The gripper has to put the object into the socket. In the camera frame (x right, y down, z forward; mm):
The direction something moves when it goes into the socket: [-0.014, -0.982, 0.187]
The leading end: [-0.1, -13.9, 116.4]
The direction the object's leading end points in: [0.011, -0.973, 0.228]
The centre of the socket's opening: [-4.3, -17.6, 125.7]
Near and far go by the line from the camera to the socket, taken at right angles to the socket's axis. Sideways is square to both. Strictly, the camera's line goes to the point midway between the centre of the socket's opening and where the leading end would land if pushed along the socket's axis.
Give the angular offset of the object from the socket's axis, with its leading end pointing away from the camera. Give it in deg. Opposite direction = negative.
2

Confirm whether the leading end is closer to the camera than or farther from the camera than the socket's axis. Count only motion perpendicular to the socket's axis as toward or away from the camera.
closer

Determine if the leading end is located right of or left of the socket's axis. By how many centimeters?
0.39 cm right

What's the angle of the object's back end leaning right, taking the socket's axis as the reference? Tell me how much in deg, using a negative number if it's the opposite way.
-1
